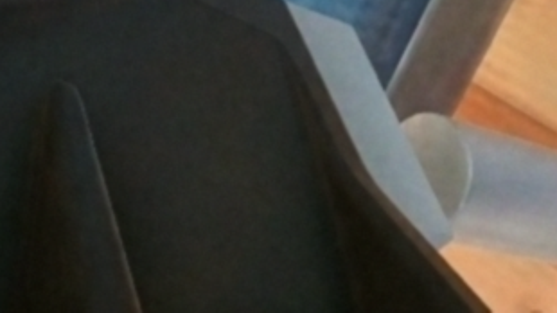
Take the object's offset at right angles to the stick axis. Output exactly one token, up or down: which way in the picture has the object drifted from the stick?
down
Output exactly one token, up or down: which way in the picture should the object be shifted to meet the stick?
up
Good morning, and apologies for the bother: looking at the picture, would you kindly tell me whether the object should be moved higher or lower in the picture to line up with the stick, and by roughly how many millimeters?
Higher, by 5.8 mm
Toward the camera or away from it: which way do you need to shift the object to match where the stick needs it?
Away
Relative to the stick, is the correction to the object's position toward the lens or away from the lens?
Away from the lens
